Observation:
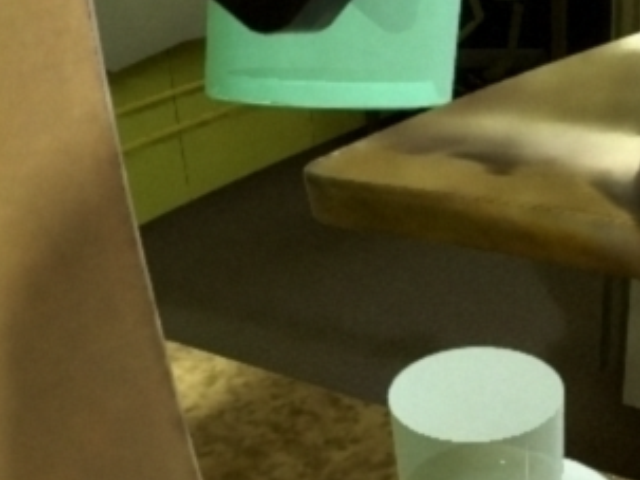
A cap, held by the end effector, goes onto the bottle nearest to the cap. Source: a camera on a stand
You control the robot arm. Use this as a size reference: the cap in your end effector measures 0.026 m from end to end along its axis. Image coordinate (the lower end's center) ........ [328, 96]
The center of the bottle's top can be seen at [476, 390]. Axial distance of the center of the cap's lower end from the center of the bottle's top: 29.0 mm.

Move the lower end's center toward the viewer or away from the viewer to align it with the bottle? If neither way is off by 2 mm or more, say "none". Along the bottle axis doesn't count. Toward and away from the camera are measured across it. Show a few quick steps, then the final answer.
Lower end at [328, 96], bottle at [476, 390]
Gap along the axis ≈ 29.0 mm
Pushed straight on, it lands at [357, 368]
Its miss has a component of 32.0 px away from the viewer
Scale that way ≈ 5.07 px/mm
Offset = 32.0 / 5.07 = 6.3 mm
Final answer: Toward
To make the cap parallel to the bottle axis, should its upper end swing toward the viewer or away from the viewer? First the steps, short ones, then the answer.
If it were straight, the cap would be seen about 79° from end-on
It's seen about 85° from end-on
Its upper end leans 85 - 79 = 6° away from the viewer, so its lower end points toward the viewer
Final answer: Toward
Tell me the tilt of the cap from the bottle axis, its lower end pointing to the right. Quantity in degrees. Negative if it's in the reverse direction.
-8
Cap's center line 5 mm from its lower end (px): [331, 42]
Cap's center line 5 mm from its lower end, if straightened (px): [323, 42]
